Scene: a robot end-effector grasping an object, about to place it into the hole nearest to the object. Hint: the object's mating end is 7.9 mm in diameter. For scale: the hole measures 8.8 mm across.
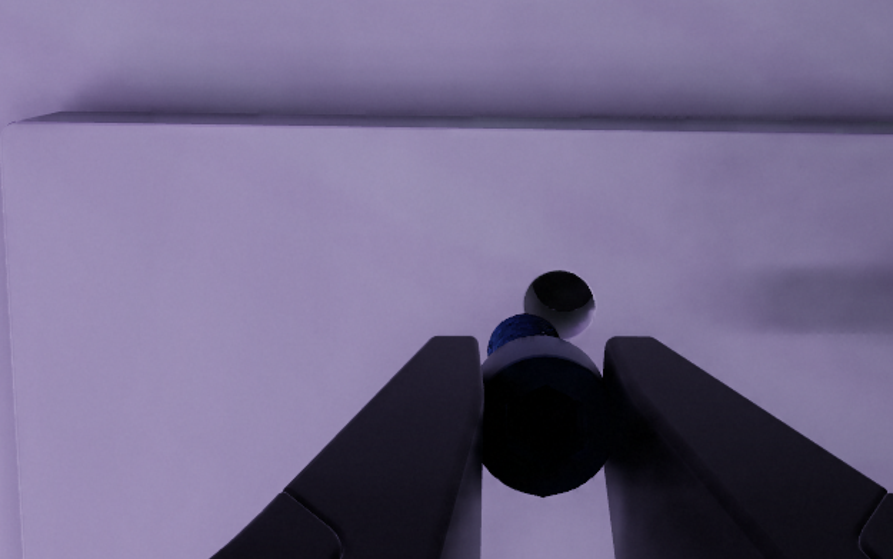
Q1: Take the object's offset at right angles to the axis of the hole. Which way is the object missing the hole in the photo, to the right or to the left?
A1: It's missing it to the left.
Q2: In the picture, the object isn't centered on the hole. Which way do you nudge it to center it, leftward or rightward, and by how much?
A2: Rightward, 2.6 mm
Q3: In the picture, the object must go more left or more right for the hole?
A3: More right
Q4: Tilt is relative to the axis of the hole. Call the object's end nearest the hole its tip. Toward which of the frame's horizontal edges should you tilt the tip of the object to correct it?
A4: Toward the top edge
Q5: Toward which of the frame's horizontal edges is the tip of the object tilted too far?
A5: Toward the bottom edge
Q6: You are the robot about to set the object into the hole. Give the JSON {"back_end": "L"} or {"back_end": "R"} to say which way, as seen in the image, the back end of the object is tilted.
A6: {"back_end": "R"}
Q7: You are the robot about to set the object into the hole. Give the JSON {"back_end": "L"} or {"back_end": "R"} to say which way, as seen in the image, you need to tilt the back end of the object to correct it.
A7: {"back_end": "L"}
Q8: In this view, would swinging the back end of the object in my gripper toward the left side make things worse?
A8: No
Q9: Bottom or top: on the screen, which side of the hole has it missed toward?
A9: top
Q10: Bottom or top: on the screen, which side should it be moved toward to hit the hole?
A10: bottom
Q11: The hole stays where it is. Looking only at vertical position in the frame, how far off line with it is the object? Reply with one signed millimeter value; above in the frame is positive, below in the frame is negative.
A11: +1.6 mm
